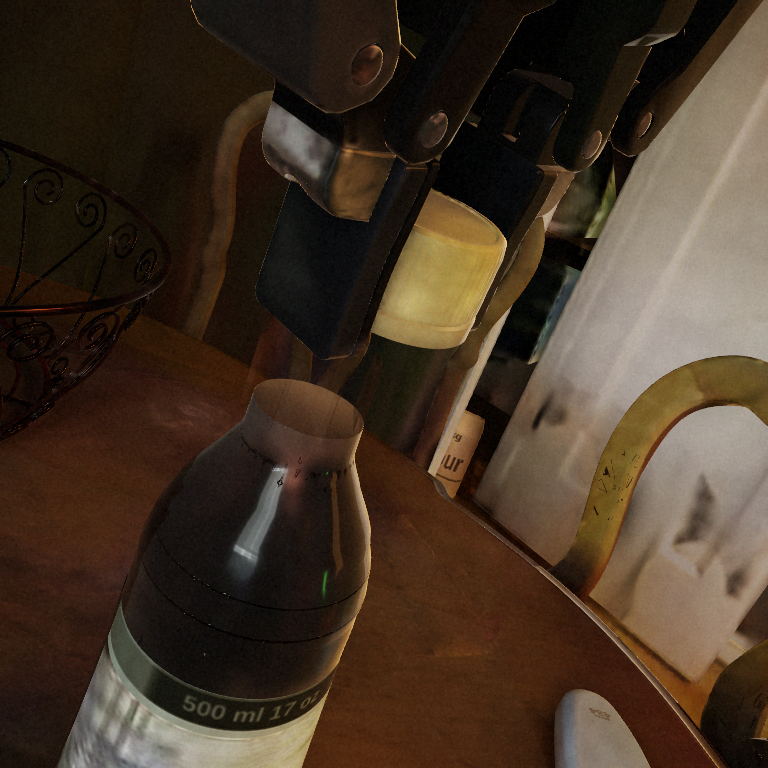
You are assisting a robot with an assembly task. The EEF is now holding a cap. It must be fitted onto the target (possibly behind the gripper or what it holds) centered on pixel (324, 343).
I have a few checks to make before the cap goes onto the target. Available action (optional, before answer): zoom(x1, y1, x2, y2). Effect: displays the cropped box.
zoom(190, 170, 530, 510)
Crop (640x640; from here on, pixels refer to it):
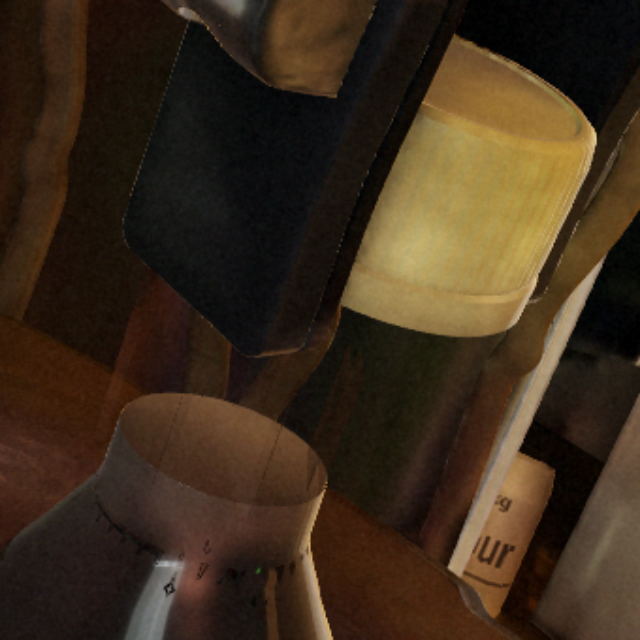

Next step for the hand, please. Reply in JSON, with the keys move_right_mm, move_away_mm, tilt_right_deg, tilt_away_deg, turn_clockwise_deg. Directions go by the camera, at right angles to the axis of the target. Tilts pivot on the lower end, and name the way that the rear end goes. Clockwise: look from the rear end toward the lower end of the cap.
{"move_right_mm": -9.4, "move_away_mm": 6.6, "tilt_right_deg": -1, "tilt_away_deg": 5, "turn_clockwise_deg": 0}

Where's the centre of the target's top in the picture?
(252, 326)

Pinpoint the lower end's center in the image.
(374, 248)

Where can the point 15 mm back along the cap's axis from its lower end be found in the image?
(427, 117)

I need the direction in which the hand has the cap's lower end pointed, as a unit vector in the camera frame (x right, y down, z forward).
[-0.35, 0.81, 0.46]

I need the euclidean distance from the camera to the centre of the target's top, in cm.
16.3 cm

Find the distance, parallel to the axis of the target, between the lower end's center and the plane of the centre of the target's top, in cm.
1.54 cm

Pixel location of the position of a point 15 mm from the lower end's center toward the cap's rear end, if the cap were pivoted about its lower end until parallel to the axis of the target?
(425, 113)

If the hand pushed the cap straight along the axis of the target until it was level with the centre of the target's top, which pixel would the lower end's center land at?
(325, 376)
